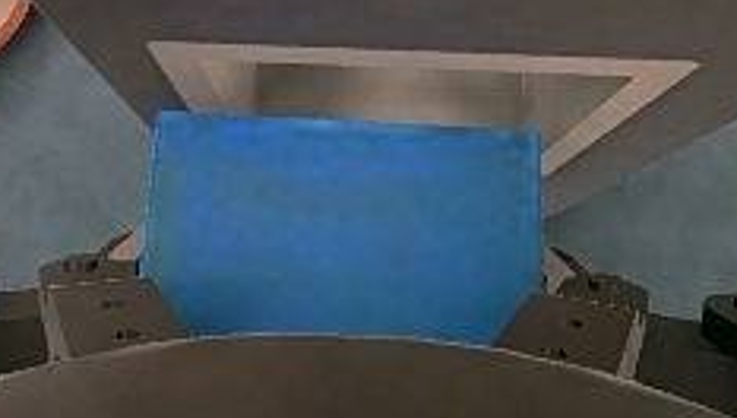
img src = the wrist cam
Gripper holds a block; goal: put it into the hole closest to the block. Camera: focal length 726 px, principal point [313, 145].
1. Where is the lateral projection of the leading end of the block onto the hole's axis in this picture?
[395, 161]

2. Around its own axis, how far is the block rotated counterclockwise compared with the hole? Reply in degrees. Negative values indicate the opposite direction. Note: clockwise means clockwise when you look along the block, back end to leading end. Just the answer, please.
-1

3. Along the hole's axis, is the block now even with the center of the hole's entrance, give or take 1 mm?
no

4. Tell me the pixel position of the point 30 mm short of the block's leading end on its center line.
[336, 316]

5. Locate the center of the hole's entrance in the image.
[396, 126]

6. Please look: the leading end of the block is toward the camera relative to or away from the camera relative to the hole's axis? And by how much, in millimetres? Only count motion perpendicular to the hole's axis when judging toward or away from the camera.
Can't tell exactly from this view: probably between 3.0 mm away and 13.0 mm away. A closer look or another angle would help.

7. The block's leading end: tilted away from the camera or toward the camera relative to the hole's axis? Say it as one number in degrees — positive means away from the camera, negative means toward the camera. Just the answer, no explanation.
1

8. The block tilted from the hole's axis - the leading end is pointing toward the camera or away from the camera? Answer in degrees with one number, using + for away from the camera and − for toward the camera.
1

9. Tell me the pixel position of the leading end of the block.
[343, 164]

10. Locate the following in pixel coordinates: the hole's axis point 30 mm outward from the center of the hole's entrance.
[393, 279]

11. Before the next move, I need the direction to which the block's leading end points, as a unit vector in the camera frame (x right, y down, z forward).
[0.06, -0.96, 0.26]

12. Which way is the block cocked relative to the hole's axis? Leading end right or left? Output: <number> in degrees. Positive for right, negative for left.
0

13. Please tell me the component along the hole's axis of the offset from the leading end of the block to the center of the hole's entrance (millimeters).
7.2 mm

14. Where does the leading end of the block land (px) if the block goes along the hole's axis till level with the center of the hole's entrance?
[345, 130]

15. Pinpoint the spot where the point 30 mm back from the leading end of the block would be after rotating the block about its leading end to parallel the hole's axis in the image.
[337, 316]
